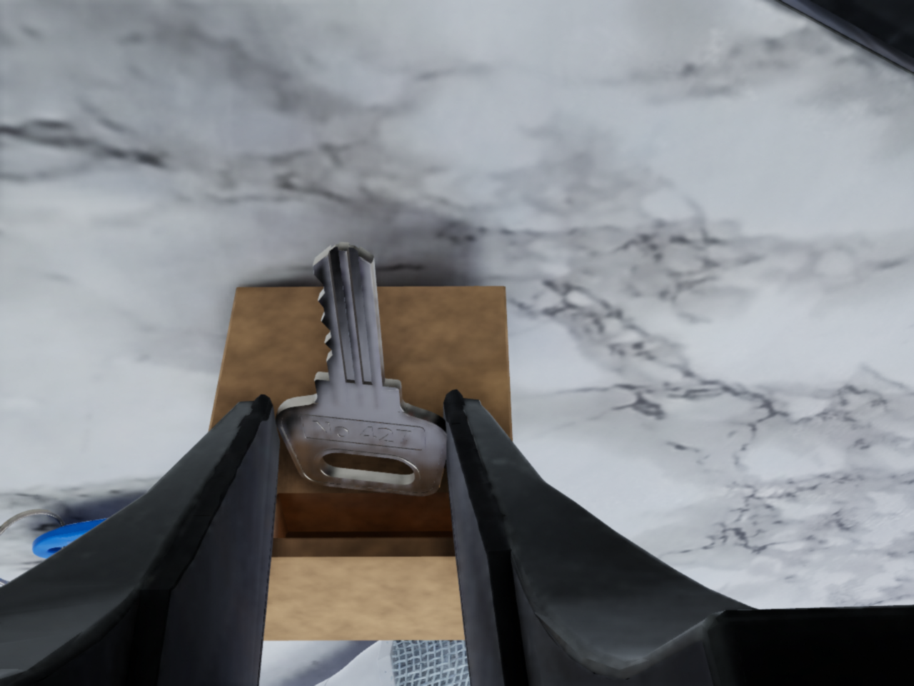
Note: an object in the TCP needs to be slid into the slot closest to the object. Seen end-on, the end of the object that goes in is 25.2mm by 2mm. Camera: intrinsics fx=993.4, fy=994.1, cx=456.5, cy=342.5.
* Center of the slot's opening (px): (371, 514)
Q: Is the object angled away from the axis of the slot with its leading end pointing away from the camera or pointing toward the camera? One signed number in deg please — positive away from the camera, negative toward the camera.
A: -1.4
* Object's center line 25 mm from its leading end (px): (358, 386)
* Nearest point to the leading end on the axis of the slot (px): (370, 508)
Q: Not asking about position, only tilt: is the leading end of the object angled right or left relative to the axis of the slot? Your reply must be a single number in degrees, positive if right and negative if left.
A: -0.3
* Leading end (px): (370, 486)
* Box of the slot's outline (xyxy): [269, 492, 471, 538]
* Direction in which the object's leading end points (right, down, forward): [0.00, 0.67, 0.75]
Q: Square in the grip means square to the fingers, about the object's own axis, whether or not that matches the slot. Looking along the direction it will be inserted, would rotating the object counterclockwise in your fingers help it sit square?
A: Yes
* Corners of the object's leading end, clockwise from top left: (307, 473), (437, 488), (435, 499), (304, 484)
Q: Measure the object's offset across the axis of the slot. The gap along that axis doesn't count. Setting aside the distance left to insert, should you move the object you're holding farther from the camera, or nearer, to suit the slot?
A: Nearer
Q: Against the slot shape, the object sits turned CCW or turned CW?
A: CW
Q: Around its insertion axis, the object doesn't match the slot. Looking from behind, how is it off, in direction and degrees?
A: Clockwise by 7.8°
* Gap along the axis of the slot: 1.9 mm
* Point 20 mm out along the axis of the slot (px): (361, 442)
